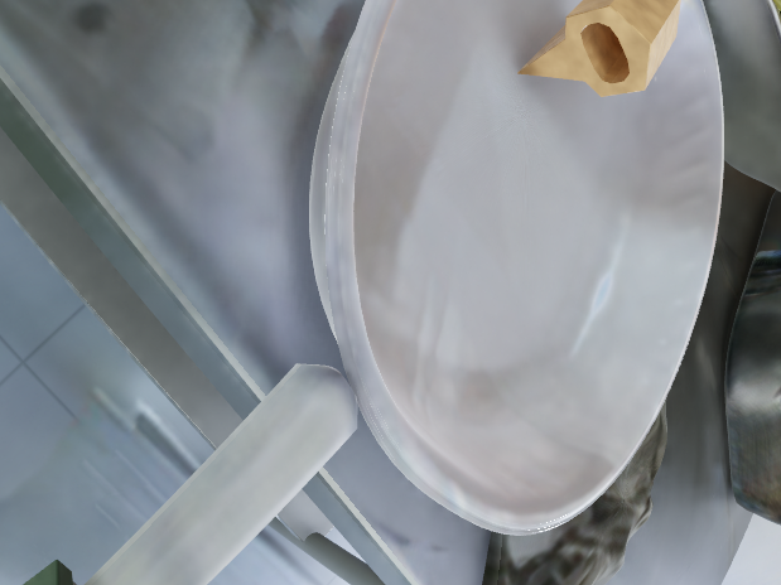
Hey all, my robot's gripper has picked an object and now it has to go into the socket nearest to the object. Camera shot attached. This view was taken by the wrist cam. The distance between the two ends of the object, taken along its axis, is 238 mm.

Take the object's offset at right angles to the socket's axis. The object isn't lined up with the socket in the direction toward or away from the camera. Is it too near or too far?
Too far

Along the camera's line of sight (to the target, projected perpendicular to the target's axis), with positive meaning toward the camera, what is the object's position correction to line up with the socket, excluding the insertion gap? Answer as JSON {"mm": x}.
{"mm": 2.2}

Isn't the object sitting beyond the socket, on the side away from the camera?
Yes

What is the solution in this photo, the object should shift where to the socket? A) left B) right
A

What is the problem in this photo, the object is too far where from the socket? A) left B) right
B
